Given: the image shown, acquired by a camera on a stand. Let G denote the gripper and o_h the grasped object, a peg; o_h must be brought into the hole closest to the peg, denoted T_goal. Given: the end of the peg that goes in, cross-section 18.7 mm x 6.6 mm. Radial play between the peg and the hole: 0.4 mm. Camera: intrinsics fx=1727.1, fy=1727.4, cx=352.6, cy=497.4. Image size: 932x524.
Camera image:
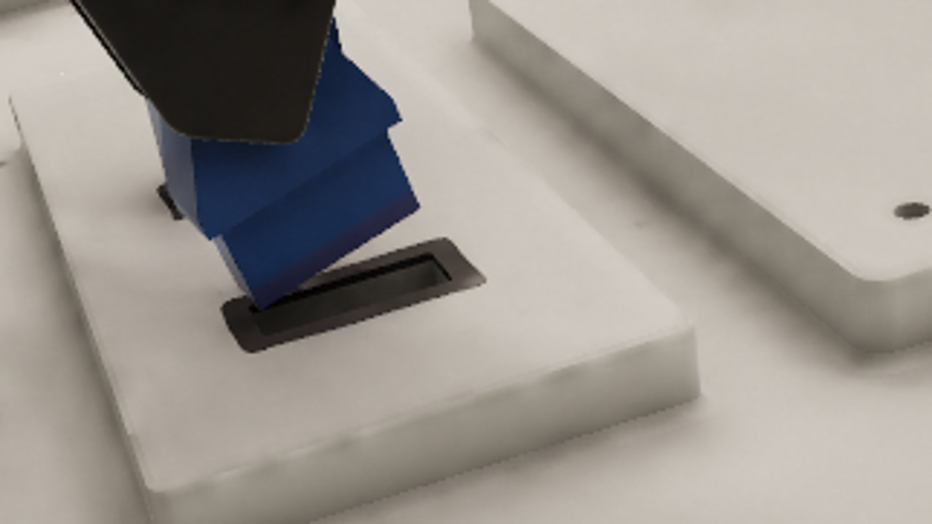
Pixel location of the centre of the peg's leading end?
[328, 247]
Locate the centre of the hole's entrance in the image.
[349, 293]
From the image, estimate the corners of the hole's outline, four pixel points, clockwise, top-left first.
[246, 307], [431, 251], [455, 280], [263, 338]
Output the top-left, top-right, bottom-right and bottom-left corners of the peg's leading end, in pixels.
[236, 286], [393, 187], [422, 207], [260, 310]
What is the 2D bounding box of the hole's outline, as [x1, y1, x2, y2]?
[246, 251, 455, 338]
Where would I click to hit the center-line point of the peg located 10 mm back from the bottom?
[287, 163]
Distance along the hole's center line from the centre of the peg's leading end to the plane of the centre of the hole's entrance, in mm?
4.0 mm
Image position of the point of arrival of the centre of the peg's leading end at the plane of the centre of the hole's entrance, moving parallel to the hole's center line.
[336, 284]
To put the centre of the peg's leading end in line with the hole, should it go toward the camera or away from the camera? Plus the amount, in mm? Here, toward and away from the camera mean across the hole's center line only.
2.7 mm toward
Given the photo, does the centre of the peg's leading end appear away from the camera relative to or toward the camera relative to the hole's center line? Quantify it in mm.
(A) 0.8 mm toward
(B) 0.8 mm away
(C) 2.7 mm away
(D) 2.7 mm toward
C
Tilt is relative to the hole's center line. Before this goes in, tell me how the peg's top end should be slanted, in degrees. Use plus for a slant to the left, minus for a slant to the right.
-12.5°
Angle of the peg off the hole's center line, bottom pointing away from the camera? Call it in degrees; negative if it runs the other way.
+4.5
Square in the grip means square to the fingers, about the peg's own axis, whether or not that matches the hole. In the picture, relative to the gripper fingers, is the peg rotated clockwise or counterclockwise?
It's rotated counterclockwise.
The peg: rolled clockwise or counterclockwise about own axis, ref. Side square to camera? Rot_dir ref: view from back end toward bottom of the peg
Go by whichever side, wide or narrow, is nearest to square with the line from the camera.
counterclockwise
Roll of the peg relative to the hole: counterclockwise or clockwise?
counterclockwise
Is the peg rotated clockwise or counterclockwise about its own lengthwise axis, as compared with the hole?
counterclockwise
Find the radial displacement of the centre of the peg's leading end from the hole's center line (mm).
2.9
